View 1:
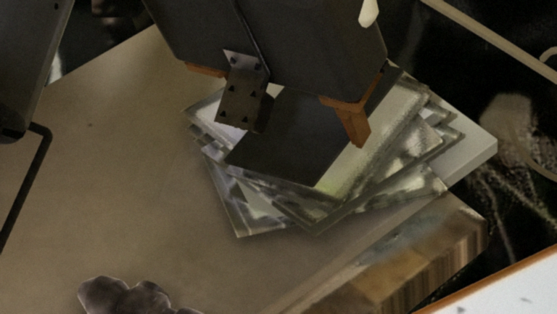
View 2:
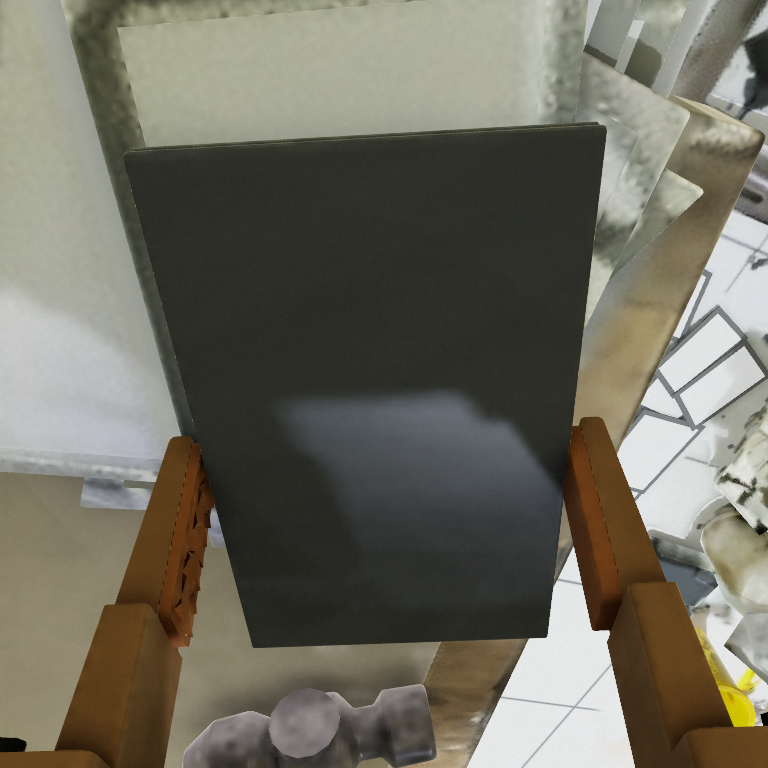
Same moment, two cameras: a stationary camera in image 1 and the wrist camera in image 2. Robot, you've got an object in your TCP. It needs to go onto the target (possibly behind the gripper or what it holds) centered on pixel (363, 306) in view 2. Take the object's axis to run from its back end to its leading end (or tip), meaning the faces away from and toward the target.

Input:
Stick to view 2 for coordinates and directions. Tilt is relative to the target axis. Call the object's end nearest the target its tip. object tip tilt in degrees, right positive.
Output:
8
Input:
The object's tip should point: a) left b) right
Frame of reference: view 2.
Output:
a
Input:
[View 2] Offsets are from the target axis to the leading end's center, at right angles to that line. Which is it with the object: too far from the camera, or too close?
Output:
Too far from the camera, 15.3 mm.
